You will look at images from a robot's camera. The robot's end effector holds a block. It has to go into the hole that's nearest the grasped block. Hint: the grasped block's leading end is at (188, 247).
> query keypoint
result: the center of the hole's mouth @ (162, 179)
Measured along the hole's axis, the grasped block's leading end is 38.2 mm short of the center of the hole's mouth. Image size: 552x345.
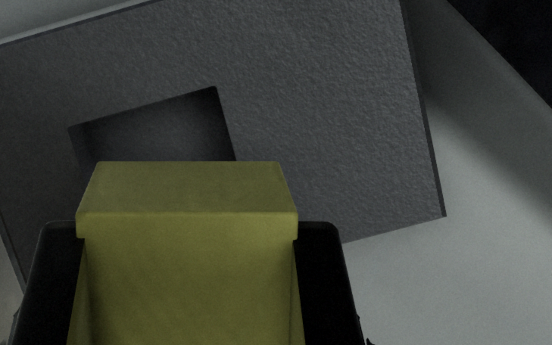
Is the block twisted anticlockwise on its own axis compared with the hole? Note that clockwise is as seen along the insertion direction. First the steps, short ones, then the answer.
Across its leading end, its midline runs from (100, 247) to (277, 247)
Matched to the hole, that would run from (104, 269) to (274, 224)
So it's rolled about 16° clockwise
Answer: No
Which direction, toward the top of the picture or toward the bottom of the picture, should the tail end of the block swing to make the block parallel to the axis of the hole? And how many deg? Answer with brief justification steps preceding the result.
Leading end at (188, 247)
20 mm back along its center line: (187, 290)
If it were straight, that would be at (186, 287)
The difference has a component of 3.0 px toward the bottom of the picture
At about 6.3 px/mm, that's 3.0 / 6.3 = 0.5 mm
Its tail end leans asin(0.5 / 20) = 1° that way, so its leading end points toward the top of the picture
Answer: Up, 1°
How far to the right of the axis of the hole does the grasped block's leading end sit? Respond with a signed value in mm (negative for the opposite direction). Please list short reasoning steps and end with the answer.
Leading end at (188, 247), hole at (162, 179)
Gap along the axis ≈ 38.2 mm
Pushed straight in, it lands at (192, 191)
Its miss has a component of 29.9 px to the right
Scale that way ≈ 4.82 px/mm
Offset = 29.9 / 4.82 = 6.2 mm
Answer: 6.2
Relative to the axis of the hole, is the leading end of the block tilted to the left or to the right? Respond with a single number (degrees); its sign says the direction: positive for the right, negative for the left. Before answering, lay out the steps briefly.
Leading end at (188, 247)
20 mm back along its center line: (187, 290)
If it were straight, that would be at (186, 287)
The difference has a component of 1.6 px to the right
At about 6.7 px/mm, that's 1.6 / 6.7 = 0.2 mm
Its tail end leans asin(0.2 / 20) = 1° that way, so its leading end points to the left
Answer: -1
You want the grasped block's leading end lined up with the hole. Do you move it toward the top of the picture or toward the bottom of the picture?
Up
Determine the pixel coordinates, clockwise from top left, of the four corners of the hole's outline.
(66, 127), (215, 84), (255, 230), (113, 268)
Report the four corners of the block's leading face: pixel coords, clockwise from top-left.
(96, 160), (279, 160), (274, 327), (103, 327)
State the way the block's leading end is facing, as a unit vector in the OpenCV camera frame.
[-0.01, -0.37, 0.93]
